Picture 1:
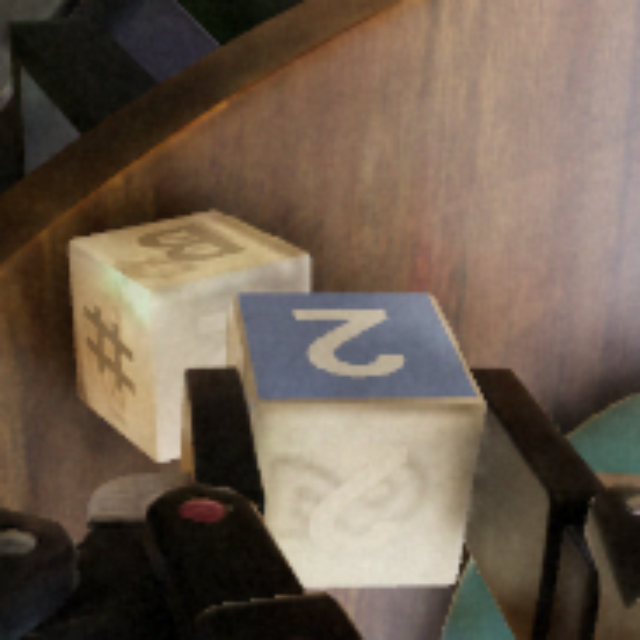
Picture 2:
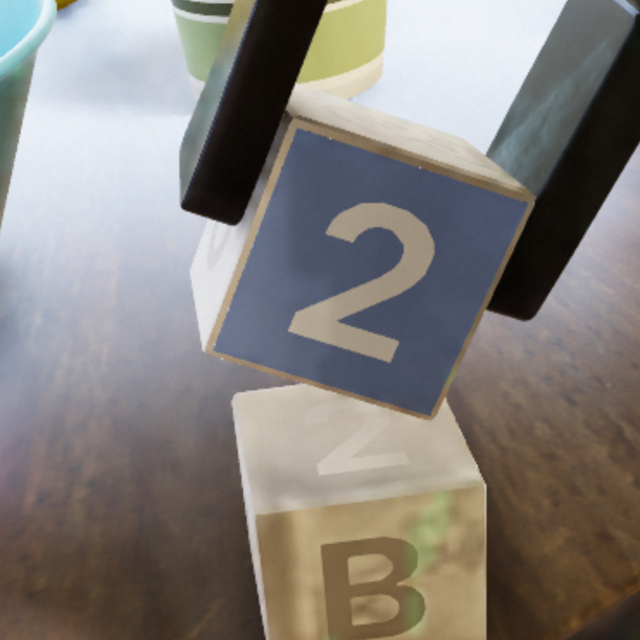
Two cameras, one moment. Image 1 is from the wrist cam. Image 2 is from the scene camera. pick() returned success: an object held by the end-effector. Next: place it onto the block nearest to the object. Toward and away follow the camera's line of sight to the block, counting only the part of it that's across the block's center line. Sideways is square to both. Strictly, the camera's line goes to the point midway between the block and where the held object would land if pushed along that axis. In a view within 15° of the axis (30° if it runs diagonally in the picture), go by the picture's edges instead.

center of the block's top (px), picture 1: (235,358)
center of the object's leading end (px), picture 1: (322,378)
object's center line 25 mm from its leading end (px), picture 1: (353,479)
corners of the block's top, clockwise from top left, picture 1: (149,290), (313,251), (312,419), (157,467)
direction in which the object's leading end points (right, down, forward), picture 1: [-0.05, -0.47, 0.88]
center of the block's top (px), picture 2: (348,433)
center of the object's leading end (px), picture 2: (301,344)
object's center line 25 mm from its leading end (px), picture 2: (375,162)
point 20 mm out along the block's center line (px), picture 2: (339,304)
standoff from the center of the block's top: 15.6 mm
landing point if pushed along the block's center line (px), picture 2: (310,444)
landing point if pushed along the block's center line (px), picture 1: (264,343)
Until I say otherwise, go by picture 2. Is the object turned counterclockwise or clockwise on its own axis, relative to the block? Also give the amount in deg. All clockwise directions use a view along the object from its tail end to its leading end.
clockwise, 1°
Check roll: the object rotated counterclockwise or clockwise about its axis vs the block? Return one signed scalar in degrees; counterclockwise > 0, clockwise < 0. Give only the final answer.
-1
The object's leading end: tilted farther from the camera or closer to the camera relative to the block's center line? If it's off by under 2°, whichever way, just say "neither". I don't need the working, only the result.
closer
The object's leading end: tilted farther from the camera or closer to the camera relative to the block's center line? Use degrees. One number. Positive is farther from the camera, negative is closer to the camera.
-11
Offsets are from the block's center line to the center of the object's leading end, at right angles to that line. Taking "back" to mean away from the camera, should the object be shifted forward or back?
back
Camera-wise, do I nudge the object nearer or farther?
farther
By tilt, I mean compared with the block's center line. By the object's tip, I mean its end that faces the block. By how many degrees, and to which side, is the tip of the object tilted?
25° to the left
